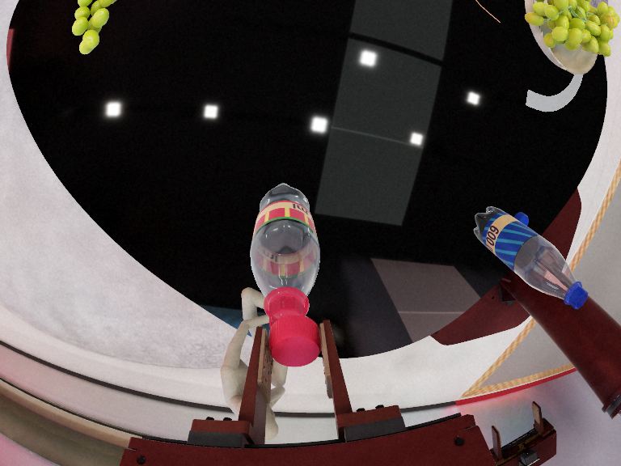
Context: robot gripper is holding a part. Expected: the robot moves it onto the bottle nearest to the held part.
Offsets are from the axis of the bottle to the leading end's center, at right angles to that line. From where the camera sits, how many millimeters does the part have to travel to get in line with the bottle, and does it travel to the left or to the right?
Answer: 4.4 mm, to the left

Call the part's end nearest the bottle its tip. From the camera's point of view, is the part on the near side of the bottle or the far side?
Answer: The near side.
